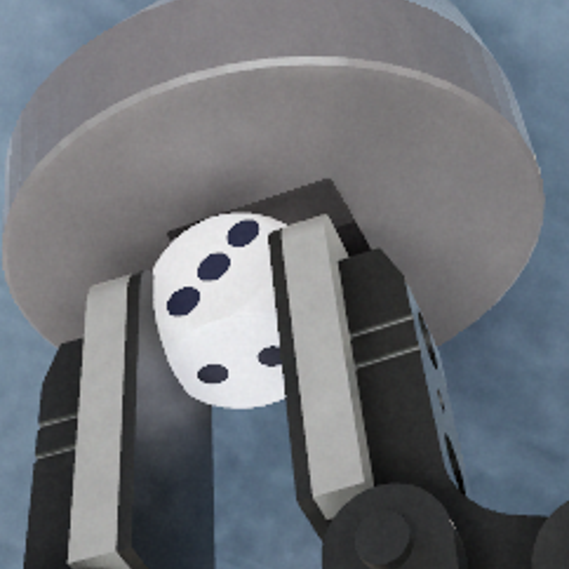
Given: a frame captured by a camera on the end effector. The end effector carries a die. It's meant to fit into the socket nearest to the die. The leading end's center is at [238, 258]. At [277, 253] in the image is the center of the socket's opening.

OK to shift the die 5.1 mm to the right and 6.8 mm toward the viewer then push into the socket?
Not yet. That move goes the wrong way. Swing the die's tail end 3° to the right and 6° away from the viewer, pivoting on its leading end. Shift the die 5.1 mm to the right and 6.8 mm away from the viewer. Then push it straight in.
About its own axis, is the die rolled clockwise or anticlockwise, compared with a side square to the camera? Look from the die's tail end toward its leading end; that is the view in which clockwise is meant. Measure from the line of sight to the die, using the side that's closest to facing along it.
Anticlockwise
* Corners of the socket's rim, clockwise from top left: [163, 232], [330, 176], [384, 273], [230, 322]
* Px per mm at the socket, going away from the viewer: 4.6
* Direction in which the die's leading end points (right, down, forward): [-0.05, -0.61, 0.79]
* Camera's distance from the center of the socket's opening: 17.9 cm
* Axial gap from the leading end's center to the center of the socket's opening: 5.0 mm
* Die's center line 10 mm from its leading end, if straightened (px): [246, 326]
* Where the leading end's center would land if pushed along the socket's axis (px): [234, 226]
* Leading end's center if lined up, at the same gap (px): [282, 285]
